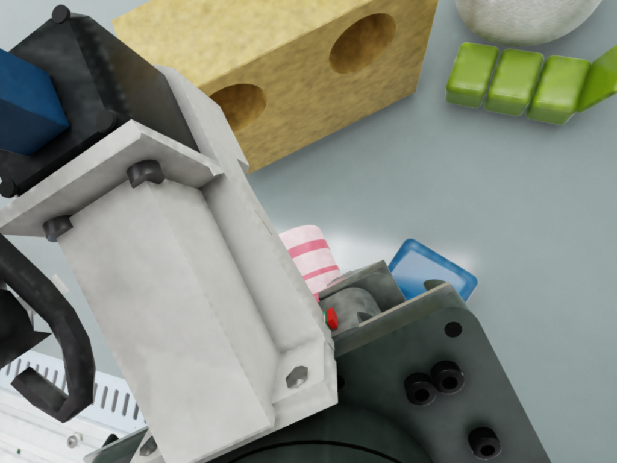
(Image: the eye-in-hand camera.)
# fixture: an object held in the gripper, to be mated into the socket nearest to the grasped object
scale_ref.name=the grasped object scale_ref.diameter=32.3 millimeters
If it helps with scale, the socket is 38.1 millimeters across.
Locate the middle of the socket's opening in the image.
(232, 110)
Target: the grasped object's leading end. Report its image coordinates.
(287, 238)
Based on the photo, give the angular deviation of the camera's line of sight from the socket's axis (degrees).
56
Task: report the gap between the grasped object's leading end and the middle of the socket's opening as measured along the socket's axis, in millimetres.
75
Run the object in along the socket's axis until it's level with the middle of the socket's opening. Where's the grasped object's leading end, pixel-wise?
(230, 113)
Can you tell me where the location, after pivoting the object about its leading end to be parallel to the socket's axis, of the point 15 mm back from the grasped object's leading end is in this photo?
(300, 267)
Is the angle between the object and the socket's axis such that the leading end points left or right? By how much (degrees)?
1° right
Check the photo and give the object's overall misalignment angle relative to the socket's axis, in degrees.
1
